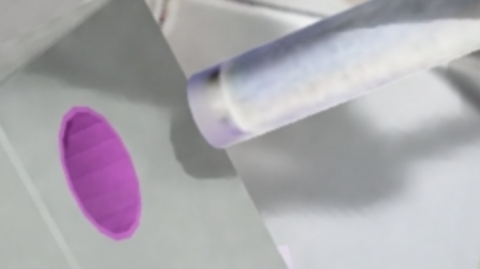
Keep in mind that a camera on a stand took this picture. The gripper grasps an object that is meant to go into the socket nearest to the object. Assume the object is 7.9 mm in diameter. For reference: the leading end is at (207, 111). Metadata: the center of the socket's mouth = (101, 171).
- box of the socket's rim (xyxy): [63, 112, 137, 234]
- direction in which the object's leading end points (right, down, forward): [-0.87, 0.39, 0.31]
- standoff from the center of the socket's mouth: 10.5 mm
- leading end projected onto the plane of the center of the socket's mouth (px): (118, 149)
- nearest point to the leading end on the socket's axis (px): (194, 132)
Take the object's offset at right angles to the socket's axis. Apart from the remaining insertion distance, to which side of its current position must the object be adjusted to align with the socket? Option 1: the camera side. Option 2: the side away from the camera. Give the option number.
1
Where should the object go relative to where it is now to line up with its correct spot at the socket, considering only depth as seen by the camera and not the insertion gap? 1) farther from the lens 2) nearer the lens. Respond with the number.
2
